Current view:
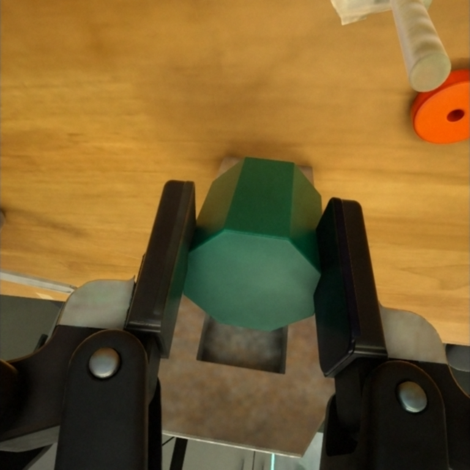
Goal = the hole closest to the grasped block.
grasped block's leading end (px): (252, 282)
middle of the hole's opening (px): (246, 322)
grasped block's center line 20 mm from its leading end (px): (257, 238)
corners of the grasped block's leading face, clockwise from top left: (235, 242), (281, 249), (274, 333), (214, 323)
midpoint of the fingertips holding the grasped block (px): (258, 211)
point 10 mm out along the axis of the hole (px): (247, 315)
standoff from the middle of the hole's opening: 53.0 mm
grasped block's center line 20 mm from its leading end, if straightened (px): (256, 253)
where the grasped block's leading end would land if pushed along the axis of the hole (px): (245, 329)
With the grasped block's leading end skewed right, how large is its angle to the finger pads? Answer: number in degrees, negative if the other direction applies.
3
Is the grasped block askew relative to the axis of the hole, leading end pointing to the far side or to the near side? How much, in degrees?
17° to the near side
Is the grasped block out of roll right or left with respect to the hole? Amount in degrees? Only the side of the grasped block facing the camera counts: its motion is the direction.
1° left
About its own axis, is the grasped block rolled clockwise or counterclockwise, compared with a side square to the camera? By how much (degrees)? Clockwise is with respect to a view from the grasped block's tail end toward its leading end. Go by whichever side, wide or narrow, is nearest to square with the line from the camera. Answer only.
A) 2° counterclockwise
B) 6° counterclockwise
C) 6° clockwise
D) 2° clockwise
D
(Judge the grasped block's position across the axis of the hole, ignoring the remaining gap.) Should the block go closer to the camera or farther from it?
Farther
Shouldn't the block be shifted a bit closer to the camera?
No
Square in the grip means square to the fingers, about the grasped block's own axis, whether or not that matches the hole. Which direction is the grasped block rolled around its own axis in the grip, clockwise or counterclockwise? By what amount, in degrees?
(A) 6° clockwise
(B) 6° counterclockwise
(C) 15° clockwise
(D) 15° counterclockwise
A
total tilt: 17°
